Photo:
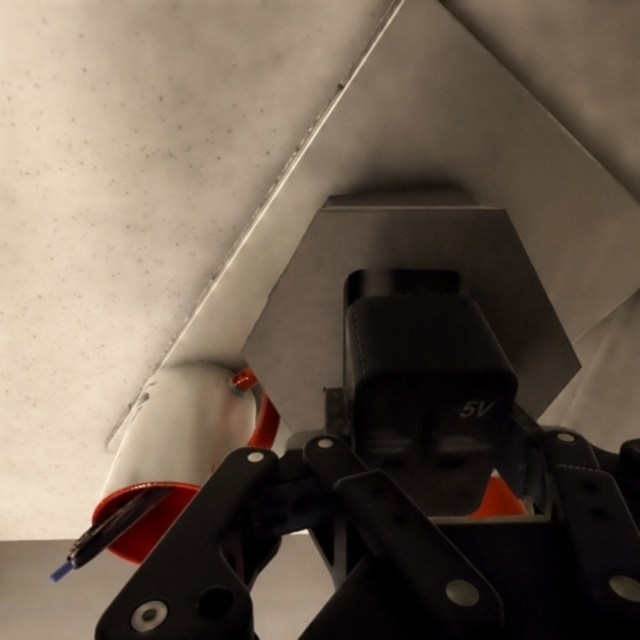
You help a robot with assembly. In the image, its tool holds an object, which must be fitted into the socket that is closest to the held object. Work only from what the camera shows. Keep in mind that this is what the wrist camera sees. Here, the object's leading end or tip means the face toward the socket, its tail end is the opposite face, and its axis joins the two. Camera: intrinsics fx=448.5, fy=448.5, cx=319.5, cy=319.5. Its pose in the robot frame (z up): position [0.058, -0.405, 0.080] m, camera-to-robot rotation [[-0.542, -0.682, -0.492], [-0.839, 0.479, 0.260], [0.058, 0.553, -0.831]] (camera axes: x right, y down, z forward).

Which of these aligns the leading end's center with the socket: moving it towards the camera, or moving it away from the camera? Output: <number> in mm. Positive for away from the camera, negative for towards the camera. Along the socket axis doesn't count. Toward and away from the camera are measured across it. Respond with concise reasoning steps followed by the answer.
Leading end at (404, 374), socket at (402, 359)
Gap along the axis ≈ 17.7 mm
Pushed straight in, it lands at (403, 358)
Its miss has a component of 0.7 px towards the camera
Scale that way ≈ 2.15 px/mm
Offset = 0.7 / 2.15 = 0.3 mm
Answer: 0.3
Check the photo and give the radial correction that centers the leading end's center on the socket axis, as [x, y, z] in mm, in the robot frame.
[-0.1, 0.7, 0.0]
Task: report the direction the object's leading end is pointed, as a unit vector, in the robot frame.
[0.00, -0.06, -1.00]
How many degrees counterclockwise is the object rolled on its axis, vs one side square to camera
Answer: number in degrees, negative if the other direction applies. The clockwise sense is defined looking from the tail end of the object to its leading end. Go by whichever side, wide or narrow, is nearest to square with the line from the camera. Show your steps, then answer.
Across its leading end, its midline runs from (345, 375) to (464, 372)
Square to the camera, that would run from (347, 386) to (464, 361)
So it's rolled about 15° clockwise
Answer: -15
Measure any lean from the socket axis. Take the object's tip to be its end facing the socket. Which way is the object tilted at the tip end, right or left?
Left
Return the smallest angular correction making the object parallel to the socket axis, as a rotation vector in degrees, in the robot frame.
[3, 21, -1]
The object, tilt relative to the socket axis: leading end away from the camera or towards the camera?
towards
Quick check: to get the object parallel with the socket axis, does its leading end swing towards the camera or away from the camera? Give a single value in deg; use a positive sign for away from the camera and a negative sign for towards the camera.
21
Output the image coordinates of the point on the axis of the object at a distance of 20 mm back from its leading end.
(413, 411)
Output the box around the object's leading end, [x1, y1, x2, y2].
[344, 291, 481, 438]
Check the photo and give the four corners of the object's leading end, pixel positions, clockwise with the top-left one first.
(346, 295), (481, 291), (450, 435), (344, 438)
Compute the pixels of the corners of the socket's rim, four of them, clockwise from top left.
(343, 268), (471, 270), (456, 444), (342, 436)
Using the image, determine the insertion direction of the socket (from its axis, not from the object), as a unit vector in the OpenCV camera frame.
[0.14, -0.27, 0.95]
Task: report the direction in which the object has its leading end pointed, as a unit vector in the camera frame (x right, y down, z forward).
[-0.01, -0.58, 0.81]
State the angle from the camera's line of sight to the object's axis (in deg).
44
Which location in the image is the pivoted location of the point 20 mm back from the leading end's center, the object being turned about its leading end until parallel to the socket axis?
(406, 395)
